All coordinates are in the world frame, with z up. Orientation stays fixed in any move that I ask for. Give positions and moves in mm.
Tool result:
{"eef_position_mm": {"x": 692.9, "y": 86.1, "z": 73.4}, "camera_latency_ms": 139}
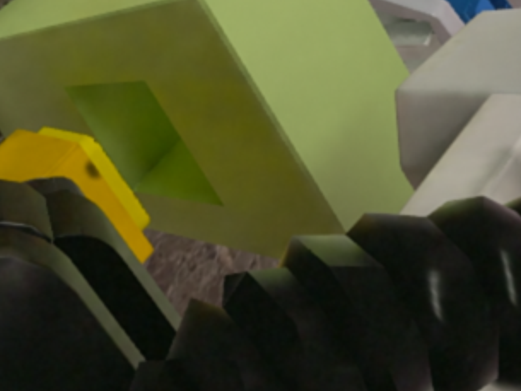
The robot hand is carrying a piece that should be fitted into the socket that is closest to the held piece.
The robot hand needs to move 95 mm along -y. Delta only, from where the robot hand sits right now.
{"x": 0.0, "y": -95.0, "z": 0.0}
